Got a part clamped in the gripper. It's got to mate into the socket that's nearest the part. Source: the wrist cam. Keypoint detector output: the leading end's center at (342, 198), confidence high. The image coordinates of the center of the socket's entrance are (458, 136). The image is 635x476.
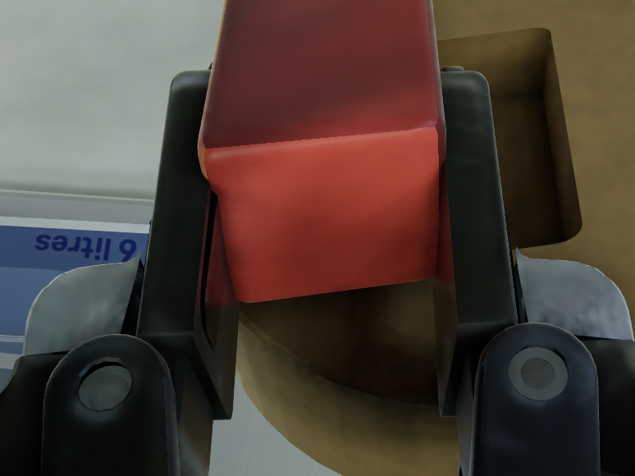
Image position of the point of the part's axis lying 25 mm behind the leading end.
(326, 55)
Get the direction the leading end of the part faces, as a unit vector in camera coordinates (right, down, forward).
[0.02, 0.78, 0.63]
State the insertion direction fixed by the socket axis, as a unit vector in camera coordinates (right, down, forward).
[0.00, 0.65, 0.76]
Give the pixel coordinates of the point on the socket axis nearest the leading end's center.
(458, 113)
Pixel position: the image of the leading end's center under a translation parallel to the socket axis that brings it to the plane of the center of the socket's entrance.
(344, 219)
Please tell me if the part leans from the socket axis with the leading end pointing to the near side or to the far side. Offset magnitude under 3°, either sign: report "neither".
near side
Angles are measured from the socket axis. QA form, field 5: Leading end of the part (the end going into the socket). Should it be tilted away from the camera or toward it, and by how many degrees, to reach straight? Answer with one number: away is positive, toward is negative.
11°
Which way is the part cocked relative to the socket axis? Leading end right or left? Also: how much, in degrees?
right, 1°
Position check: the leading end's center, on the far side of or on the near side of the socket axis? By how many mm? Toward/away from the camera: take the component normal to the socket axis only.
near side, 13.9 mm
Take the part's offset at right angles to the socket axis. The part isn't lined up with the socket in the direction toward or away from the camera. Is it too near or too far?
Too near
